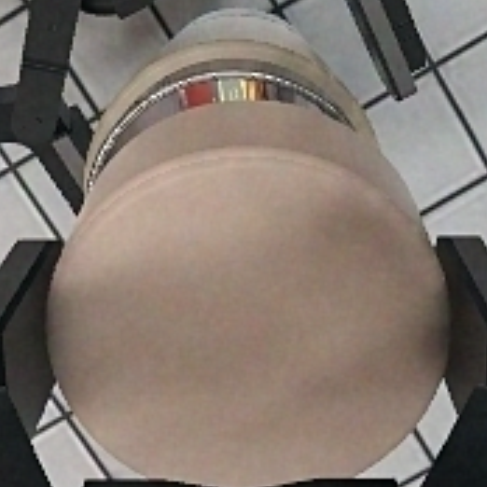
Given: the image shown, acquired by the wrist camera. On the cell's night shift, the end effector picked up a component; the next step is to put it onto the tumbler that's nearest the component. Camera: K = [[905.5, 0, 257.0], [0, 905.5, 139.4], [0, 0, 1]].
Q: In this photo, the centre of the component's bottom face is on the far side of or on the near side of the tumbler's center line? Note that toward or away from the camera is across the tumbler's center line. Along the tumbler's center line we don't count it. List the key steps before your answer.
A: Leading end at (250, 266), tumbler at (233, 217)
Gap along the axis ≈ 7.8 mm
Pushed straight on, it lands at (249, 252)
Its miss has a component of 34.5 px to the far side
Scale that way ≈ 5.09 px/mm
Offset = 34.5 / 5.09 = 6.8 mm
Answer: Far side

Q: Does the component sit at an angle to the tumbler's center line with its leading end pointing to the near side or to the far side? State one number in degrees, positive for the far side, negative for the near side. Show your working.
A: If it were straight, the component would be seen about 19° from end-on
It's seen about 28° from end-on
Its back end leans 28 - 19 = 9° to the far side, so its leading end points to the near side
Answer: -9
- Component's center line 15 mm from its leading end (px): (249, 308)
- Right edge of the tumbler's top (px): (384, 219)
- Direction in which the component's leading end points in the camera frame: [0.00, -0.34, 0.94]
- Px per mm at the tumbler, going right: 5.3
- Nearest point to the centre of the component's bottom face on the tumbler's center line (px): (233, 229)
